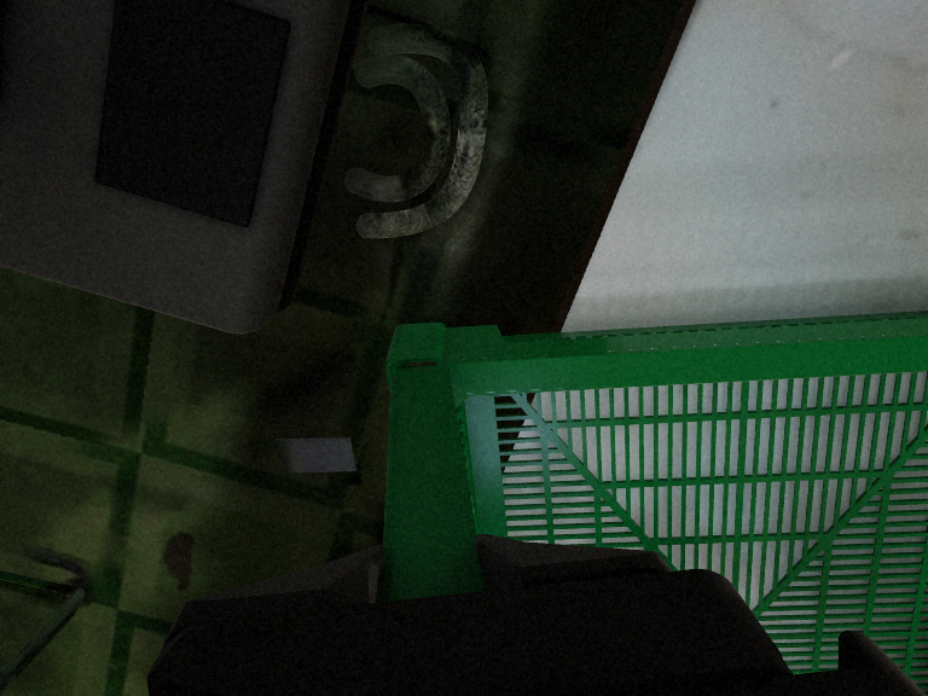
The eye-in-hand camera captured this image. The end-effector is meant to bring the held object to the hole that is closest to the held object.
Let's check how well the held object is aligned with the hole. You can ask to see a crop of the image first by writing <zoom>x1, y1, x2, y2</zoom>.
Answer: <zoom>280, 280, 520, 520</zoom>
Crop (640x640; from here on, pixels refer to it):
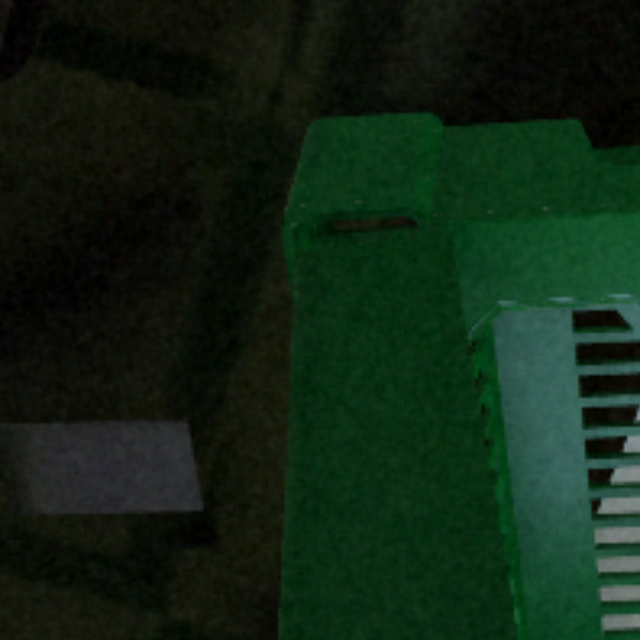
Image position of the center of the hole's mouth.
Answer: [361, 274]
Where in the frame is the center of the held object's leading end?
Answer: [376, 290]
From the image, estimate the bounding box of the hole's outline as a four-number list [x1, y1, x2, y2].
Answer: [290, 215, 431, 331]
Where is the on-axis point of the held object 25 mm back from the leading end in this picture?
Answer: [380, 354]
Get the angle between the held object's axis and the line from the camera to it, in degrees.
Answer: 17
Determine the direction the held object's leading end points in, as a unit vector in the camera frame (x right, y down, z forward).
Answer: [-0.06, -0.25, 0.97]
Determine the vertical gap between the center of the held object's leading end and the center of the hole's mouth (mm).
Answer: 5
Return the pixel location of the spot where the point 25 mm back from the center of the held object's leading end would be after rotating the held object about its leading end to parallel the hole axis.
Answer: [356, 402]
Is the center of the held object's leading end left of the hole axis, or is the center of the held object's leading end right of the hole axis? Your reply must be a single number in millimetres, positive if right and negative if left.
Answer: +2
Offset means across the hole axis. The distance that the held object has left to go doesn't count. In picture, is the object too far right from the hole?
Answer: Yes
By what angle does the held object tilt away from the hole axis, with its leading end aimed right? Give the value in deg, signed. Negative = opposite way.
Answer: -4
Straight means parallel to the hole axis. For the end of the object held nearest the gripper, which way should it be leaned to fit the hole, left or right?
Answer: left
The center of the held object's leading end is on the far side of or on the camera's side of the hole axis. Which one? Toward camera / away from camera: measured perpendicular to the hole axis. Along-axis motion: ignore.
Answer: Camera's side
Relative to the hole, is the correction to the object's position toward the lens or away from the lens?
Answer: Away from the lens
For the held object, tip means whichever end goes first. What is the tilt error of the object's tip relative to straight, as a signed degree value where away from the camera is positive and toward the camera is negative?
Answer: +16°
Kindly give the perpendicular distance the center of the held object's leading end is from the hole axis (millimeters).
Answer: 3
